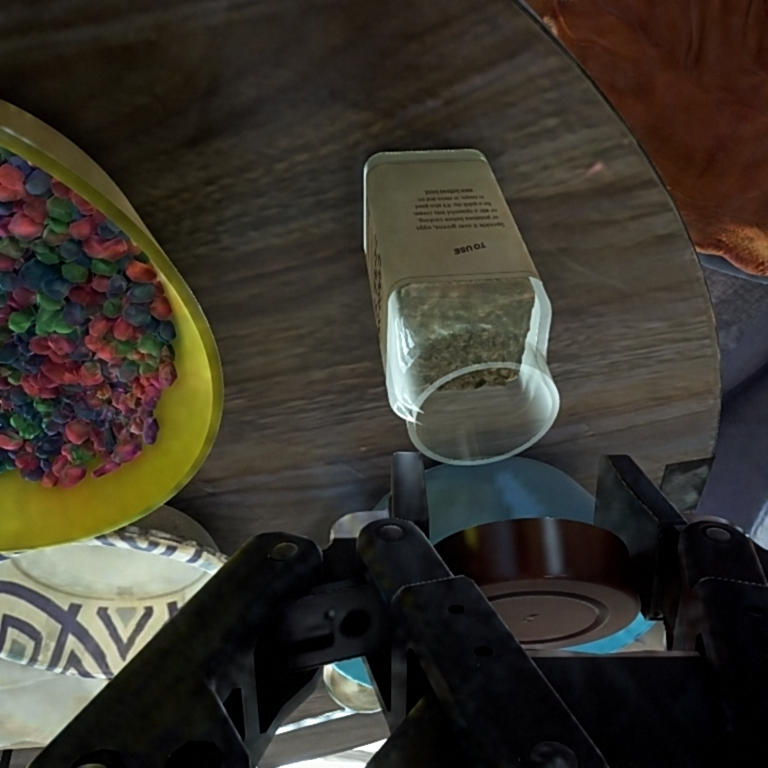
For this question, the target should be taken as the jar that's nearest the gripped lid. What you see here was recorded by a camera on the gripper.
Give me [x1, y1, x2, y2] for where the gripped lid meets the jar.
[298, 270, 768, 740]
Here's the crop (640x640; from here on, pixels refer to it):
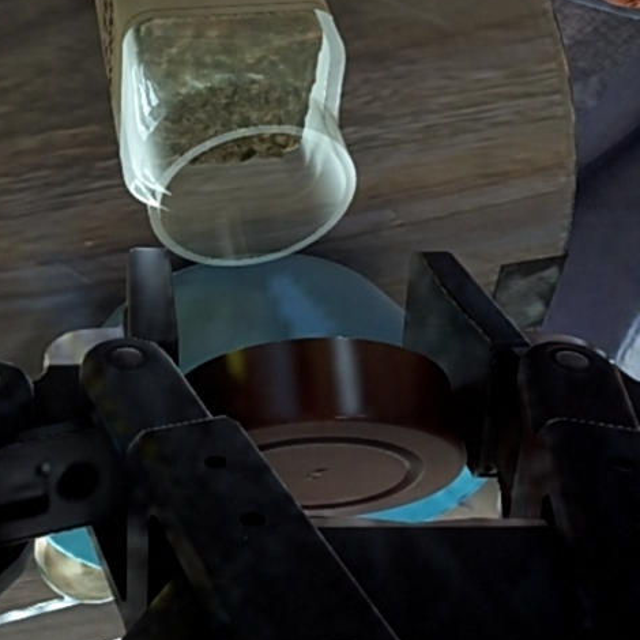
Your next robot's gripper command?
Tilt the gripped lid's rear end 9° right and 4° closer to the camera, pivoting on its leading end. Shift the gripped lid 6.1 mm closer to the camera. Then slide it straight on.
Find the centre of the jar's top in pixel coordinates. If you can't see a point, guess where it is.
(252, 200)
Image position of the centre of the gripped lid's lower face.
(306, 399)
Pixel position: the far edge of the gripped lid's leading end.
(322, 449)
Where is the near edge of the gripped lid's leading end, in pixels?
(286, 337)
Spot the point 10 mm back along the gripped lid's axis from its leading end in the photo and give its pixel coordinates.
(313, 461)
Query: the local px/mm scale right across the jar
5.5
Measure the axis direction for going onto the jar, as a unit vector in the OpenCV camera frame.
[-0.11, -0.71, 0.70]
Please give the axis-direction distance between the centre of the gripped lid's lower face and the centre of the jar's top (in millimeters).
37.7 mm
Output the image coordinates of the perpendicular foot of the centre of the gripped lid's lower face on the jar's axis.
(304, 380)
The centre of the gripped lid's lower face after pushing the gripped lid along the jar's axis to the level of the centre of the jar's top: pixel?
(256, 221)
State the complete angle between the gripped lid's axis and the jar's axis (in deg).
9°
